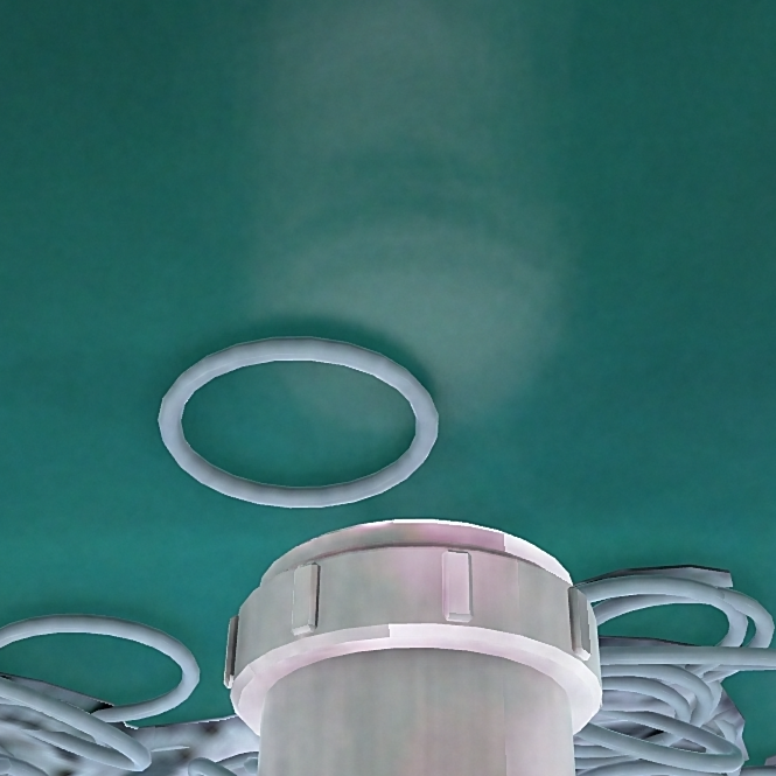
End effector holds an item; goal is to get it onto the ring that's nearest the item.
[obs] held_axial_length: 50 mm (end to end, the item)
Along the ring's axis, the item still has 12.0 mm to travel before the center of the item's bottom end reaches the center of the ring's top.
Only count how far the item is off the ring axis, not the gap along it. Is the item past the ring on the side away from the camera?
Yes

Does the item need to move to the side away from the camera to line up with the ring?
No

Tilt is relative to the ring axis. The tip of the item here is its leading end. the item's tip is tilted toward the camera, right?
yes

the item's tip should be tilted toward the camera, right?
no

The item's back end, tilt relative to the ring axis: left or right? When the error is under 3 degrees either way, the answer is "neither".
neither

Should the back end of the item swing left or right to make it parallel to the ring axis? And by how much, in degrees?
2 degrees right
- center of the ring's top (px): (298, 436)
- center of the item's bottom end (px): (416, 591)
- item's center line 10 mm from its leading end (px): (416, 705)
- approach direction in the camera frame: [-0.03, -0.77, 0.64]
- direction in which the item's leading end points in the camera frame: [0.00, -0.80, 0.60]
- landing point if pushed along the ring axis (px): (412, 472)
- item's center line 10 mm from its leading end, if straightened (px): (419, 702)
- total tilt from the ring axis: 3 degrees
